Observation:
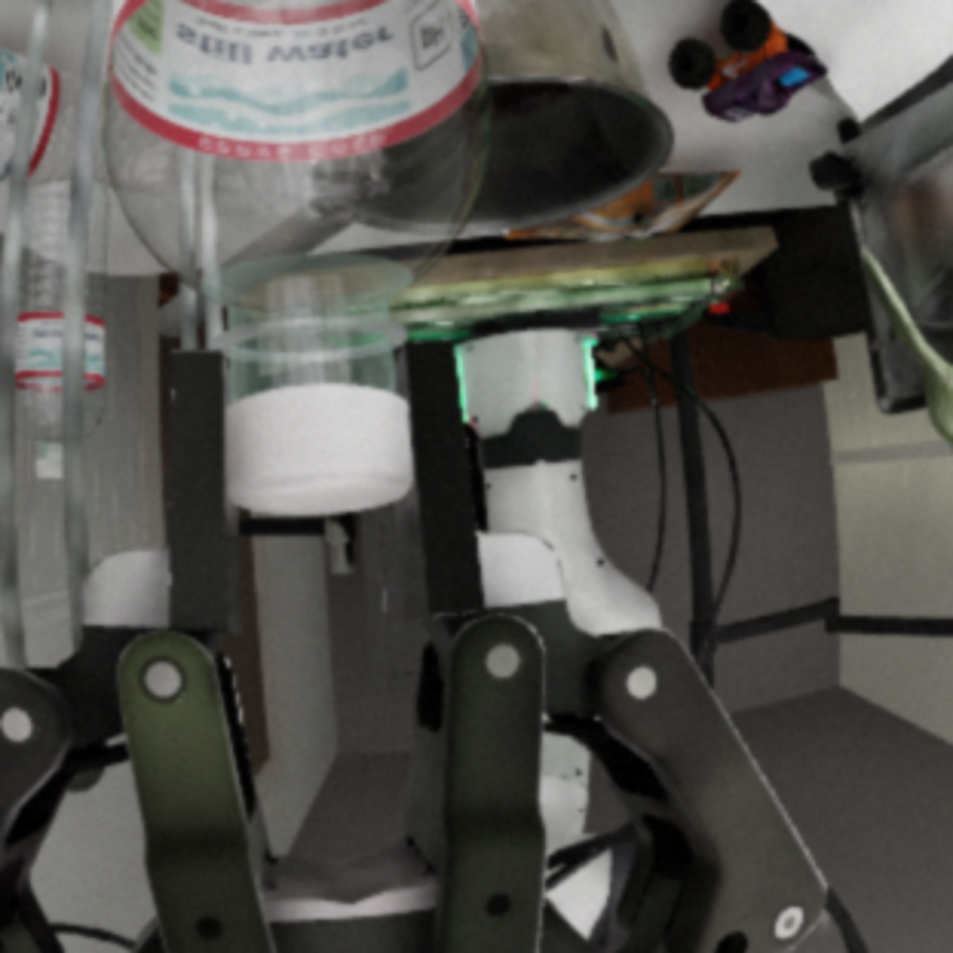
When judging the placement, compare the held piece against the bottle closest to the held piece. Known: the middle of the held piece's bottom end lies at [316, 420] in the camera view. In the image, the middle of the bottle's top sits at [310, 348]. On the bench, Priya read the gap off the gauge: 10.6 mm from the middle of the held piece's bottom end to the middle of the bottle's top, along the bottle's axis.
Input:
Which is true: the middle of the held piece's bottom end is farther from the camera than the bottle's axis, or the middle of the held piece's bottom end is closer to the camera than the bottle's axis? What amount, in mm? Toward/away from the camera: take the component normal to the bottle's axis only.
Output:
Can't tell exactly from this view: somewhere between 8.0 mm closer and 2.0 mm farther. A closer look or another angle would help.

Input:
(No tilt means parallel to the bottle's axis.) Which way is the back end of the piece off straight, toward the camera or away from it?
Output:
Toward the camera, by 14°.

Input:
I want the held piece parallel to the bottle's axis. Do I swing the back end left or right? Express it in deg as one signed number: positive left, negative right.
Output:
0

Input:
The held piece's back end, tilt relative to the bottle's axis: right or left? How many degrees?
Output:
0°

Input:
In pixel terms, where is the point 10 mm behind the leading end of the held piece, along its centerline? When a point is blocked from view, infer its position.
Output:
[320, 488]

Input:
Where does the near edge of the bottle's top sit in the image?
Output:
[309, 326]

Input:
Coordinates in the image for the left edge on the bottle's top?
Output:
[213, 353]

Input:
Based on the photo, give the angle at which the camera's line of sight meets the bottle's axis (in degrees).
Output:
79°

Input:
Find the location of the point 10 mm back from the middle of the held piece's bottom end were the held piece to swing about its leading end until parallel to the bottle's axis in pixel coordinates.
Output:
[320, 490]

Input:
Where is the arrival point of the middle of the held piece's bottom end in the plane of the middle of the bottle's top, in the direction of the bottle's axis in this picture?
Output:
[312, 348]
